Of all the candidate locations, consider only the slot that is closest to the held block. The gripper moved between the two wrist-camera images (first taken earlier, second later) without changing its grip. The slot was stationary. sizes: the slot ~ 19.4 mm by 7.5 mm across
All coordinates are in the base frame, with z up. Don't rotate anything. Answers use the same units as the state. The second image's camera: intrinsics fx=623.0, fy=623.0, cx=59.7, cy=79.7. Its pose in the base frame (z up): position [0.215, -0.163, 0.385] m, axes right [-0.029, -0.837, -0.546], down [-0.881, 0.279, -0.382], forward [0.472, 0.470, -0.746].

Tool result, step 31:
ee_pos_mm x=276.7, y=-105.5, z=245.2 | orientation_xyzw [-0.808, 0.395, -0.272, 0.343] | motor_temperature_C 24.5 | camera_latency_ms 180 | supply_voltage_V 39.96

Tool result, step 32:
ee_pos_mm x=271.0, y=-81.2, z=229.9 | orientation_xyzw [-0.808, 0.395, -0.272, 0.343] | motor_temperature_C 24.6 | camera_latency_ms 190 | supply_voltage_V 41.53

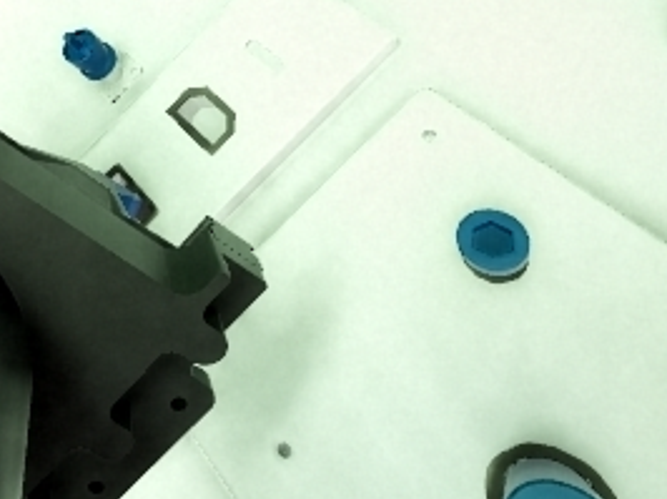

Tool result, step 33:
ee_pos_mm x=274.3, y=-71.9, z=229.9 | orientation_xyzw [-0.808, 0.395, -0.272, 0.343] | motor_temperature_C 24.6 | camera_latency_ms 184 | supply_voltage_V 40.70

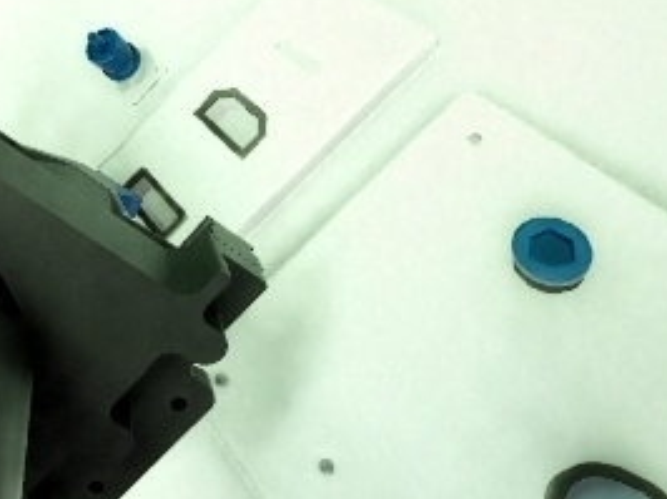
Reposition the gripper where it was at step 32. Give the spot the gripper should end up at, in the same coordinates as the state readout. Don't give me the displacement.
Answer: x=271.0, y=-81.2, z=229.9
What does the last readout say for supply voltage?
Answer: 40.70 V
